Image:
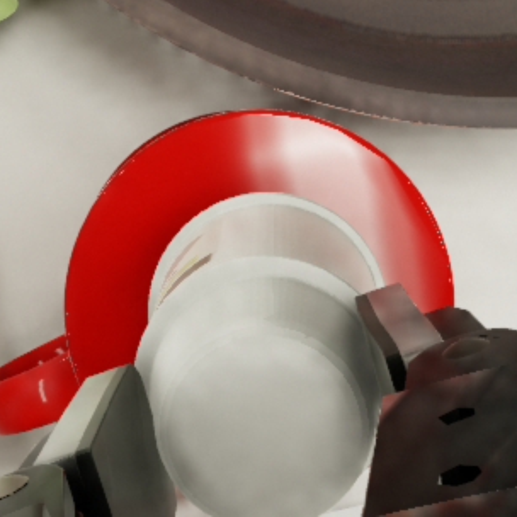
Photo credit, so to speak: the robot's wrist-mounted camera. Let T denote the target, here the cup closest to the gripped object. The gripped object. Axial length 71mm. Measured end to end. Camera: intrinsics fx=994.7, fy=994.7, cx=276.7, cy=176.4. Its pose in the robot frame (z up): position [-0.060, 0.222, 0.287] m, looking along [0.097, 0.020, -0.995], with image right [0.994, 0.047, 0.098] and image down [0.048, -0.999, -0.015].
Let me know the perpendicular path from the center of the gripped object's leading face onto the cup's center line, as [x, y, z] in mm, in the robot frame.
[-0.2, -0.3, 0.0]
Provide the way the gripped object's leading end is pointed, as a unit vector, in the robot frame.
[0.09, 0.11, -0.99]
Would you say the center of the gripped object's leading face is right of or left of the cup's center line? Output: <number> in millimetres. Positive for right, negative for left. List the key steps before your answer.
Leading end at [268, 309], cup at [263, 305]
Gap along the axis ≈ 8.7 mm
Pushed straight on, it lands at [264, 304]
Its miss has a component of 1.0 px right
Scale that way ≈ 4.86 px/mm
Offset = 1.0 / 4.86 = 0.2 mm
=> 0.2
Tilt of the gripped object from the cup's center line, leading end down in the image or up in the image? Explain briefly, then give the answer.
Leading end at [268, 309]
50 mm back along its center line: [265, 384]
If it were straight, that would be at [298, 349]
The difference has a component of 34.8 px down in the image
At about 6.86 px/mm, that's 34.8 / 6.86 = 5.1 mm
Its rear end leans asin(5.1 / 50) = 6° that way, so its leading end points up in the image
=> Up
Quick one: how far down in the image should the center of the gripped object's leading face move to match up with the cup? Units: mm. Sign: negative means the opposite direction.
0.3
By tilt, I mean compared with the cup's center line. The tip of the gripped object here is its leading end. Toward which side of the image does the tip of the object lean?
Right
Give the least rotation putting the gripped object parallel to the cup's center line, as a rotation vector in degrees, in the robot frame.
[-6, 5, 0]
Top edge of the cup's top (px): [263, 108]
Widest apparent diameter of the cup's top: 397 px
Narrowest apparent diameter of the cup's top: 389 px
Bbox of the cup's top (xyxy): [62, 111, 455, 502]
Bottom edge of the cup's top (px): [263, 504]
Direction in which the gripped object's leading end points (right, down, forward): [0.00, -0.09, 1.00]
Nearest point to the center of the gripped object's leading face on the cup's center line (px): [267, 310]
